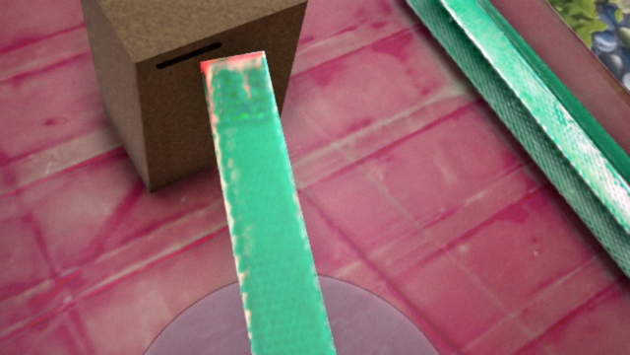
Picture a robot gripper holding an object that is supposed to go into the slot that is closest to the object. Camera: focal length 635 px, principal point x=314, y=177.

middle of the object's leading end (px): x=232, y=57
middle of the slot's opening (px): x=189, y=55
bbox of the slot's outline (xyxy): [155, 42, 221, 68]
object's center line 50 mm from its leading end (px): x=279, y=252
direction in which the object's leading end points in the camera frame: [-0.25, -0.87, 0.43]
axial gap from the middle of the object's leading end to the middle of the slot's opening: 4.9 mm
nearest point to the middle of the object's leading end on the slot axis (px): x=199, y=71
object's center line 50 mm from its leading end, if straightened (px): x=347, y=231

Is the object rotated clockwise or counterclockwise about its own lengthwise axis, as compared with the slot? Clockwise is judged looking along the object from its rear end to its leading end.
counterclockwise

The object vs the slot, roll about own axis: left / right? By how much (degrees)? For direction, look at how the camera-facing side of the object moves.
left, 6 degrees

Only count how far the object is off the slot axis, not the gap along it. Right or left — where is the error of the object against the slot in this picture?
Right

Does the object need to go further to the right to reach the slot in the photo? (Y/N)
N

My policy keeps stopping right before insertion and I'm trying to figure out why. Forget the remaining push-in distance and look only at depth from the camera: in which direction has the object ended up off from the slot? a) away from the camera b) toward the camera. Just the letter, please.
a

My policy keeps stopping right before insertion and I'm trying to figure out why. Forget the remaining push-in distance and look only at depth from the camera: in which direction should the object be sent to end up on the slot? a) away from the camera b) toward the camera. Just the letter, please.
b

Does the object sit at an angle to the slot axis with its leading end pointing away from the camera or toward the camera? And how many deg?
away, 8 degrees

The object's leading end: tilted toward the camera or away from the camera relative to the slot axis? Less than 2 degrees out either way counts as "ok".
away
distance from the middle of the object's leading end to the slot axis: 8.5 mm
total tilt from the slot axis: 18 degrees
